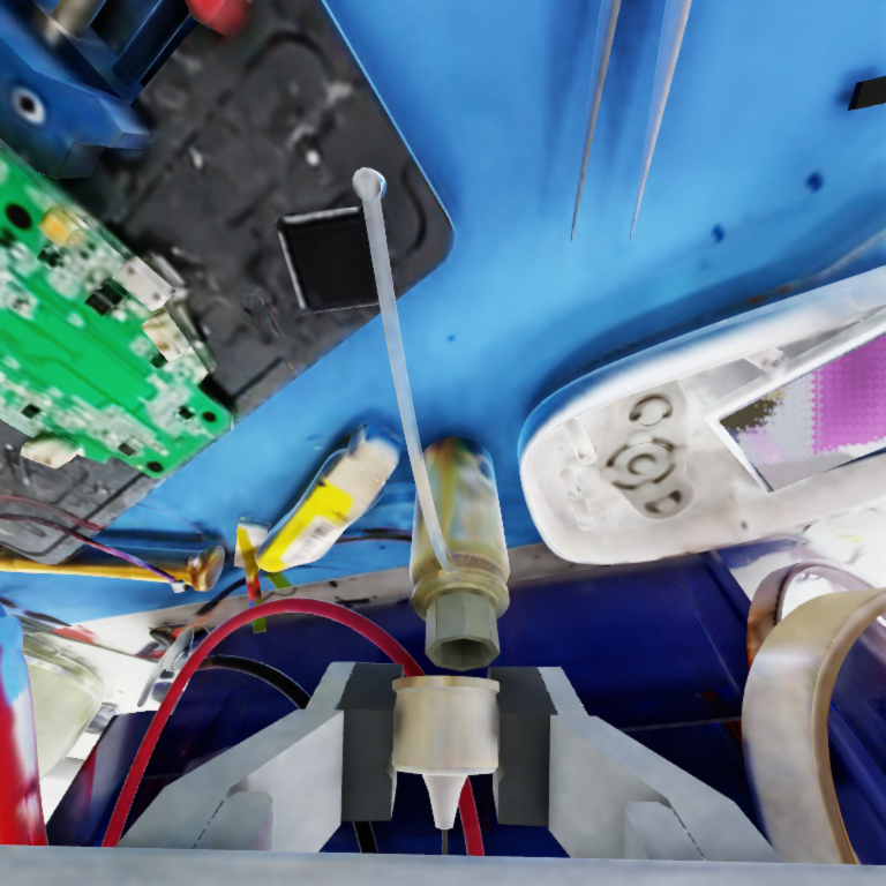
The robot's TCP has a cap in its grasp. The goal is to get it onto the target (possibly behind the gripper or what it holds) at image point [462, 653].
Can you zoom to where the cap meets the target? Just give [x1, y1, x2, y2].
[260, 526, 620, 886]
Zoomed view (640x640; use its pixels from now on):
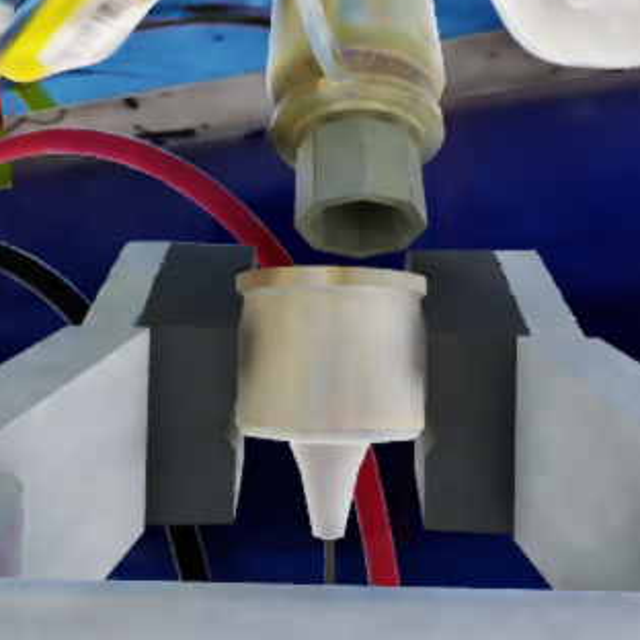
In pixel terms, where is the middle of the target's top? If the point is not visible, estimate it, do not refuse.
[361, 226]
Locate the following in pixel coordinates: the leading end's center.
[331, 278]
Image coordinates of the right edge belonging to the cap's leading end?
[425, 280]
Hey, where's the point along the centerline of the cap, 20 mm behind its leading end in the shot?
[328, 548]
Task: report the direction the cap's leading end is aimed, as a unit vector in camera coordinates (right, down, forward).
[0.02, -0.79, 0.61]
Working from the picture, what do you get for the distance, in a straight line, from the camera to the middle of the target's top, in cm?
8.2 cm
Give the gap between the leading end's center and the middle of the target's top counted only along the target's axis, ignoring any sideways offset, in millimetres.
3.0 mm
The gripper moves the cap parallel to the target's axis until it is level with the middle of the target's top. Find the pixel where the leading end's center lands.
[330, 248]
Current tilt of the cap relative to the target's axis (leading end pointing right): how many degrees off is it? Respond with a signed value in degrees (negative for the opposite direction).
1
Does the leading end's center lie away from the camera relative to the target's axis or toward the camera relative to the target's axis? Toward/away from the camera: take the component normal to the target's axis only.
away
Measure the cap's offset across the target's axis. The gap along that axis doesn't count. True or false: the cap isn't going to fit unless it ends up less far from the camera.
True
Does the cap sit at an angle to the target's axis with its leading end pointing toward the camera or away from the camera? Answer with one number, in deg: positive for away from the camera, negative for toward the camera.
-17
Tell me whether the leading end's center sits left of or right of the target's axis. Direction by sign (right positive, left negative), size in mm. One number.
-3.2
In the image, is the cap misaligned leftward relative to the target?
Yes
